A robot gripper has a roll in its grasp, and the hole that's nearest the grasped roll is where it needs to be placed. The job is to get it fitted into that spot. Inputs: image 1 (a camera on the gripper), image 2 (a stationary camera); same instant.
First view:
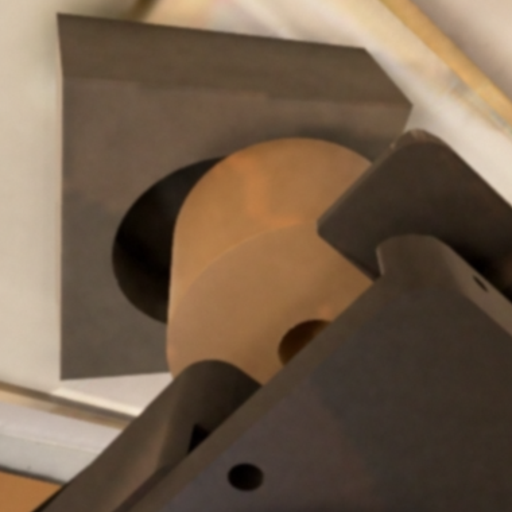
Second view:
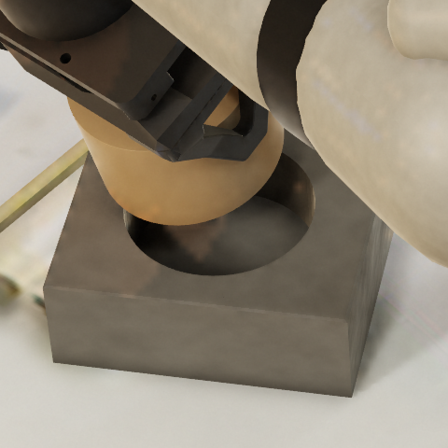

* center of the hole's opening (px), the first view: (226, 251)
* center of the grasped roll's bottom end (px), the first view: (291, 246)
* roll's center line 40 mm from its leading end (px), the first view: (309, 329)
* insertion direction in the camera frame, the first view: [-0.29, -0.66, 0.70]
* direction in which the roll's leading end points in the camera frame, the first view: [-0.13, -0.54, 0.83]
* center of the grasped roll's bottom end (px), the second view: (192, 147)
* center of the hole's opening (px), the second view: (219, 205)
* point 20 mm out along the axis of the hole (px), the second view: (215, 166)
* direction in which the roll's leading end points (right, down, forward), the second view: [0.22, 0.55, 0.81]
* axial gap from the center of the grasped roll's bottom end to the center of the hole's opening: 13.2 mm
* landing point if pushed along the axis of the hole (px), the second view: (194, 173)
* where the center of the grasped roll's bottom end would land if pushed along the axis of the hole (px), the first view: (279, 220)

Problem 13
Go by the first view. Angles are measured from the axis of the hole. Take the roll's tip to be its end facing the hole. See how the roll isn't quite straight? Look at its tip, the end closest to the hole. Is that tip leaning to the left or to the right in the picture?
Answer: Right

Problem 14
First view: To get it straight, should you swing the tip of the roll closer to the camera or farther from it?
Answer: closer

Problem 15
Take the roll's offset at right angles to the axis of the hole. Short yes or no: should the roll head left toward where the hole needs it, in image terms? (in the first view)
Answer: Yes

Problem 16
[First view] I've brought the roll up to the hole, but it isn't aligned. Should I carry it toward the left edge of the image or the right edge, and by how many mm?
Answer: The left edge, 18.8 mm

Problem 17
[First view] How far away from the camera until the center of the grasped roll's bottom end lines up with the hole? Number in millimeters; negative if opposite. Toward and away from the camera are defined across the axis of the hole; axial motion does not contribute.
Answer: +4.3

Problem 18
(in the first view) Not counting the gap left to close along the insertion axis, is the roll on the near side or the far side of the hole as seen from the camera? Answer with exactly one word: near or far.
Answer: near

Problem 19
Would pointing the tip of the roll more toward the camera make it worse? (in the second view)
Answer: No

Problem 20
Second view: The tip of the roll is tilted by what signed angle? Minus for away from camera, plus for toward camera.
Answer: -9°
